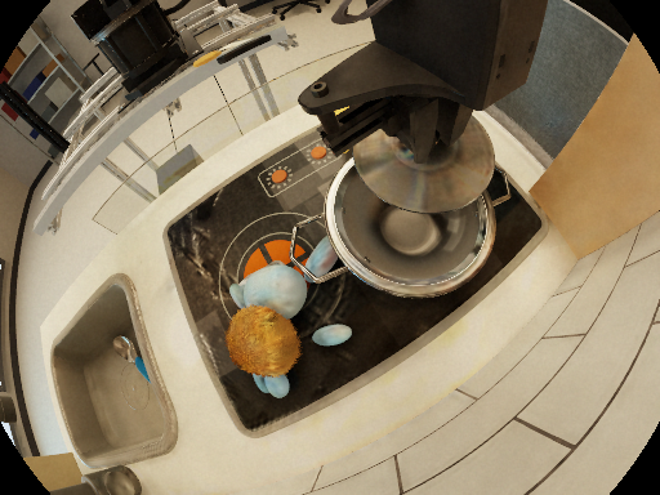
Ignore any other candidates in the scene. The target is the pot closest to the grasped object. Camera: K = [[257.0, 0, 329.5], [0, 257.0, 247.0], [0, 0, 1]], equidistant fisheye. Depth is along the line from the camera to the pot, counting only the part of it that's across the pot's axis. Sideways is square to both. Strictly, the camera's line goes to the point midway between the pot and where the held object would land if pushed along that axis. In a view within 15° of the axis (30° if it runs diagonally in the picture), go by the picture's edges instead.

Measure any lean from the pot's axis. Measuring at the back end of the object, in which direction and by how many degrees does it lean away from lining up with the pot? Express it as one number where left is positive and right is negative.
+5°
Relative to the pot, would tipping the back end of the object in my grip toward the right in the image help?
Yes
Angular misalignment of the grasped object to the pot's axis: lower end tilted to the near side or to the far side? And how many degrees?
far side, 8 degrees
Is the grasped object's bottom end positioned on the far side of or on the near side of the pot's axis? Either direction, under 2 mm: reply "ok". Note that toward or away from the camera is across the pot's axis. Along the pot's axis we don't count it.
far side
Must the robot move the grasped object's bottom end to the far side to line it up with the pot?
no
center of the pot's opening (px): (414, 206)
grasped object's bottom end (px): (424, 146)
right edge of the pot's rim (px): (486, 229)
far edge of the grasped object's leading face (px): (434, 98)
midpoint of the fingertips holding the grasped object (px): (425, 141)
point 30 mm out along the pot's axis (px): (422, 174)
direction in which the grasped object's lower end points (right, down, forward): [0.28, 0.24, 0.93]
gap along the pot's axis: 18.3 mm
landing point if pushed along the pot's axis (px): (420, 165)
